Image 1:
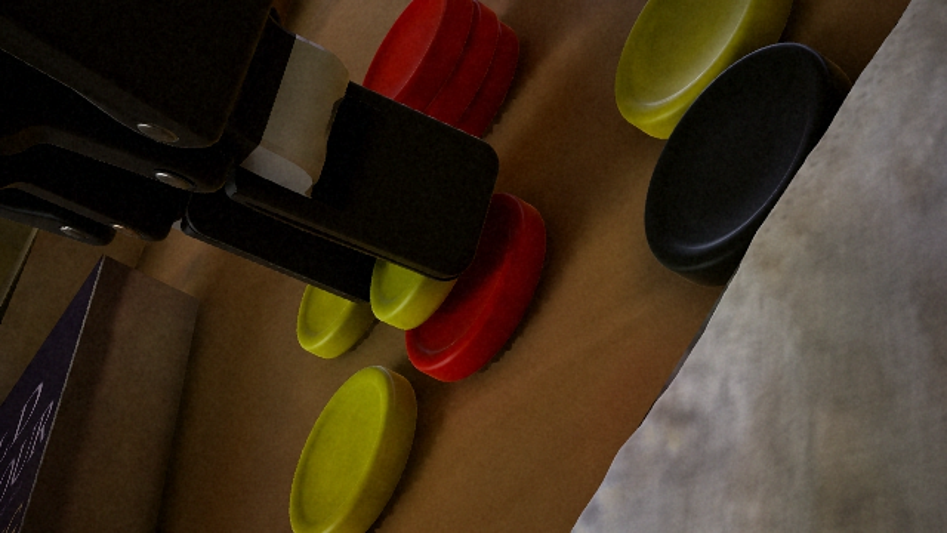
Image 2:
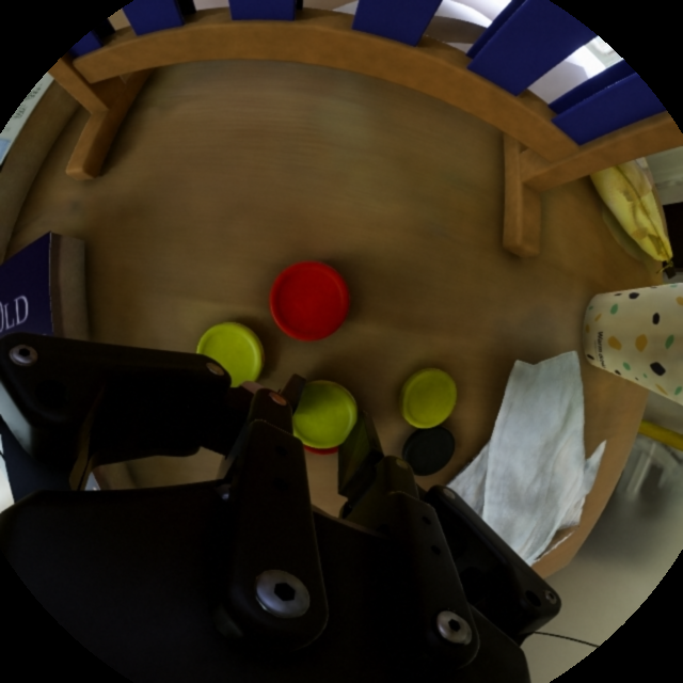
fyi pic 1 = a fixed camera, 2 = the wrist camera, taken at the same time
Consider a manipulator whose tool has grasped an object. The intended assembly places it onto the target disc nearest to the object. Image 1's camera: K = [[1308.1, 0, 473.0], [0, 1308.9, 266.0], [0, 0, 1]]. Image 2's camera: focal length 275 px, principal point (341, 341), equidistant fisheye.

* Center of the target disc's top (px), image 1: (458, 278)
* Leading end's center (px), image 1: (443, 241)
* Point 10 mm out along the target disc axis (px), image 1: (407, 250)
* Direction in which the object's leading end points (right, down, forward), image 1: [0.86, 0.38, 0.33]
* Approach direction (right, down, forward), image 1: [0.80, 0.44, 0.40]
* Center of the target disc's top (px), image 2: (325, 426)
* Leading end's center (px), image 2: (322, 413)
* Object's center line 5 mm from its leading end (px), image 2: (322, 417)
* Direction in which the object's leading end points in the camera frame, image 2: [-0.04, -0.13, 0.99]
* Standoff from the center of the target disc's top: 2.5 mm
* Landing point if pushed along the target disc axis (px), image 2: (322, 411)
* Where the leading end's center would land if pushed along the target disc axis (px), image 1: (455, 248)

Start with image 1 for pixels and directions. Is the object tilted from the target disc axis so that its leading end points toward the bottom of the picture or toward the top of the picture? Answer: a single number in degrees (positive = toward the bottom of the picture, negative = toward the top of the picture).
-4.9

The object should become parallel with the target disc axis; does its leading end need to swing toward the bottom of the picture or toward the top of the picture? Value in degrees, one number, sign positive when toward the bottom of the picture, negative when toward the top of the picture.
4.9

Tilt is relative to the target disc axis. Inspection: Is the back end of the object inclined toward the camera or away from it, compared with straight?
The back end is inclined 4.3° away from the camera.

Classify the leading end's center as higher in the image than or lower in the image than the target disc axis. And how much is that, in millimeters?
Higher, 4.1 mm

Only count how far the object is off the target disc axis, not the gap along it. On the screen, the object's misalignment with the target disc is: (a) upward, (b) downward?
(a) upward

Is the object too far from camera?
Yes

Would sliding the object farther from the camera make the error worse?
Yes

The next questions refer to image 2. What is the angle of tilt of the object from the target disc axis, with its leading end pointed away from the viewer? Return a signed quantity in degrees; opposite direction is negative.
1.3
